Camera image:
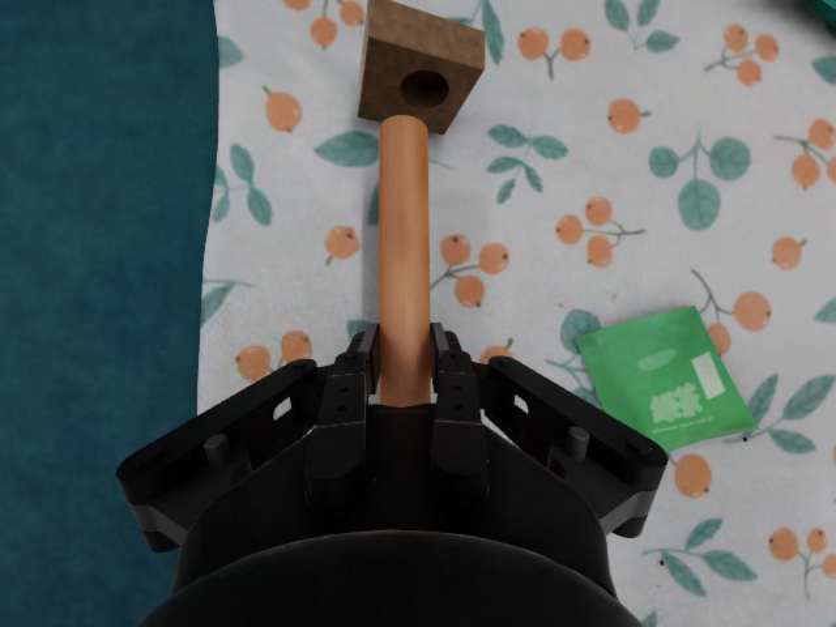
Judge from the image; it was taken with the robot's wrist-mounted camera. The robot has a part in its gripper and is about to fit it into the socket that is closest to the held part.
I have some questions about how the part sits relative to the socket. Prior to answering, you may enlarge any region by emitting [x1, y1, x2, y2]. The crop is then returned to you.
[250, 10, 570, 330]
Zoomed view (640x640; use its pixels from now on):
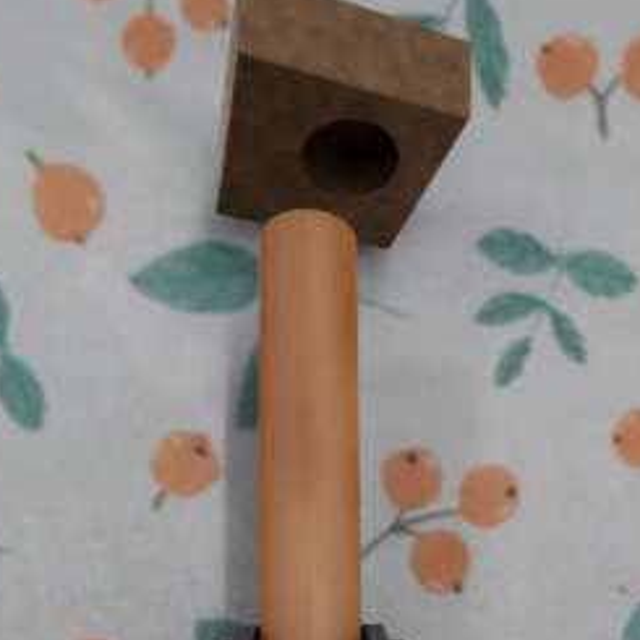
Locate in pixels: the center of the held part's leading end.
[308, 239]
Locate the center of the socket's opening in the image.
[350, 160]
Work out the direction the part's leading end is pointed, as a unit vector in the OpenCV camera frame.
[-0.01, -1.00, 0.01]
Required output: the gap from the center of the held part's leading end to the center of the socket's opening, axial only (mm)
24.4 mm
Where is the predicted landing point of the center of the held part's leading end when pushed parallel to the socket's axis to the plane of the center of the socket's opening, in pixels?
[308, 151]
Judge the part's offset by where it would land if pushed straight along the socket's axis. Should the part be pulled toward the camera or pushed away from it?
pushed
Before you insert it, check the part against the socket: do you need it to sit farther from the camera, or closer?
Farther
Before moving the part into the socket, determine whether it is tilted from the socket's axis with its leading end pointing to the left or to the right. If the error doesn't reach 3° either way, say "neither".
neither
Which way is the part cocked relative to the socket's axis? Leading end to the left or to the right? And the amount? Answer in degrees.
Left, 1°
